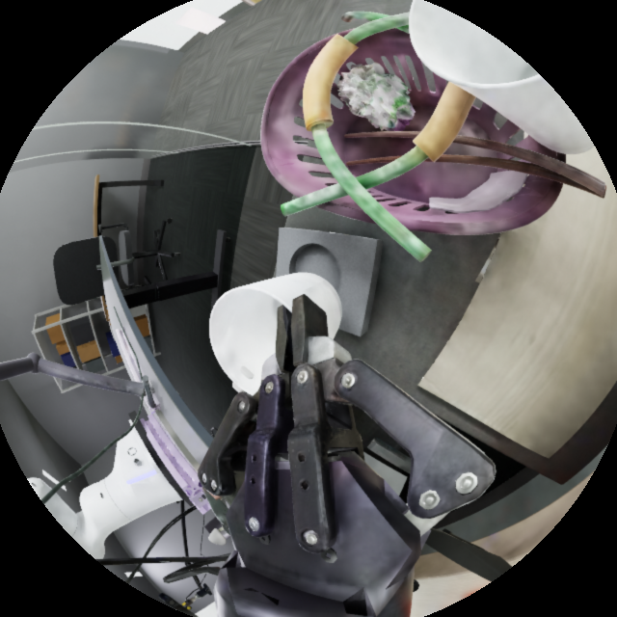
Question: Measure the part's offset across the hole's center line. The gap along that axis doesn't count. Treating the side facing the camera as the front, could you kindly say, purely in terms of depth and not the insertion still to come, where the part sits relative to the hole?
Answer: In front of it

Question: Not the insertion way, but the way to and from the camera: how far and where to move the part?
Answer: 14 mm farther from the camera

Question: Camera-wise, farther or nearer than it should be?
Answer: Nearer

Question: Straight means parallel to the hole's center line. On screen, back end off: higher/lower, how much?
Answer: Lower, 5°

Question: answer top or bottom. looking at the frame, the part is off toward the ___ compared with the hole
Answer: bottom

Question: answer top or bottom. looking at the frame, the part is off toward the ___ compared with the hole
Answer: bottom

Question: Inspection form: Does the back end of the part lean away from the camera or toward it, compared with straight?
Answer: The back end leans 14° toward the camera.
